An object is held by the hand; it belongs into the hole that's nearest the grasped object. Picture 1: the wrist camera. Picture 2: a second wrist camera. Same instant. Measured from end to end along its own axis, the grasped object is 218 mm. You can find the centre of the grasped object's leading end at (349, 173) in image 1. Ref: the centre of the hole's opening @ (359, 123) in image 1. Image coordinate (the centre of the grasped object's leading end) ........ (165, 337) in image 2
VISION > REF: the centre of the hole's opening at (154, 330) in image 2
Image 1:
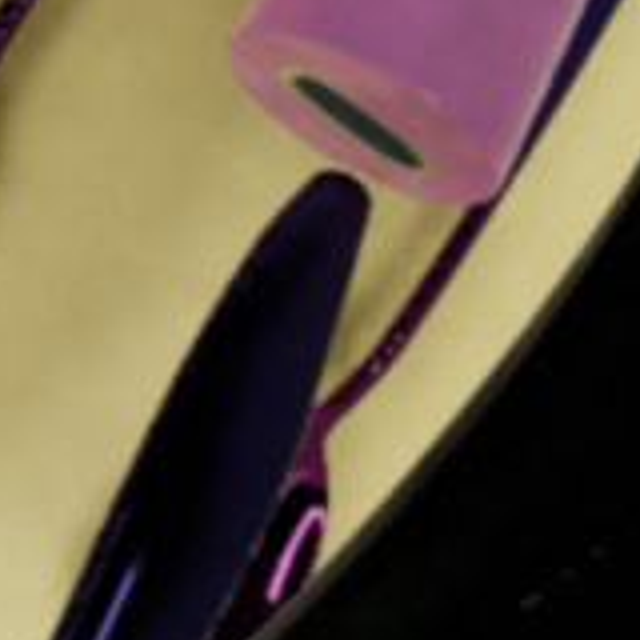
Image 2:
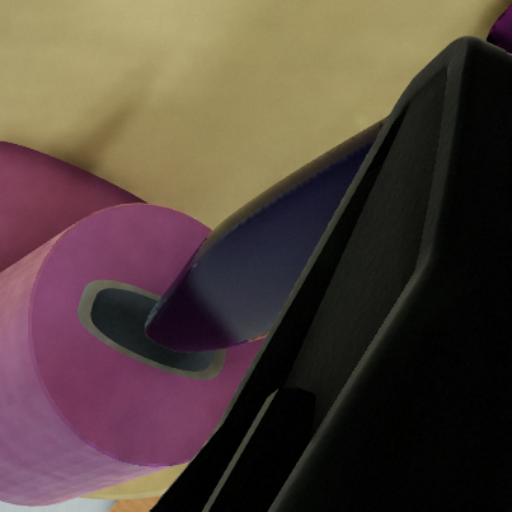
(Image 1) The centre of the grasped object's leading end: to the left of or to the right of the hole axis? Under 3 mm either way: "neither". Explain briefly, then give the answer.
Leading end at (349, 173), hole at (359, 123)
Gap along the axis ≈ 6.8 mm
Pushed straight in, it lands at (376, 125)
Its miss has a component of 15.5 px to the right
Scale that way ≈ 8.43 px/mm
Offset = 15.5 / 8.43 = 1.8 mm
So: neither
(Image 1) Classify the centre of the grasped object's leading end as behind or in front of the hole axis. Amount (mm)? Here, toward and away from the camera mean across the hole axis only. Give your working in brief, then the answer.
Image 1: leading end at (349, 173), hole at (359, 123)
Image 2: leading end at (165, 337), hole at (154, 330)
Let g be the gap along the axis, d the offset away from image 1's camera, and s the offset to the right in image 1
s ≈ 1.8 mm
In image 1 it looks 5.6 mm out along the axis: 0.94 g + 0.34 d = 5.6
In image 2 it looks 1.5 mm across the axis (down is positive): -0.93 d - 0.38 s = 1.5
Solving: g = 6.8 mm, d = -2.3 mm
So: in front, 2.3 mm
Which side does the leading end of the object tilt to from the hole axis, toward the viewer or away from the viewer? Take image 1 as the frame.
toward
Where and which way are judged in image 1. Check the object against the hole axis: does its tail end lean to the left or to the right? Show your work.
Leading end at (349, 173)
50 mm back along its center line: (161, 570)
If it were straight, that would be at (130, 554)
The difference has a component of 35.0 px to the right
At about 8.9 px/mm, that's 35.0 / 8.9 = 3.9 mm
Its tail end leans asin(3.9 / 50) = 4° that way, so its leading end points to the left
So: right
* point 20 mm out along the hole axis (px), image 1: (280, 266)
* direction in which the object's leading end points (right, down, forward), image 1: [0.44, -0.89, 0.07]
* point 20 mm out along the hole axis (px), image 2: (221, 297)
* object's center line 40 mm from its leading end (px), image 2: (294, 255)
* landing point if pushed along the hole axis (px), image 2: (143, 347)
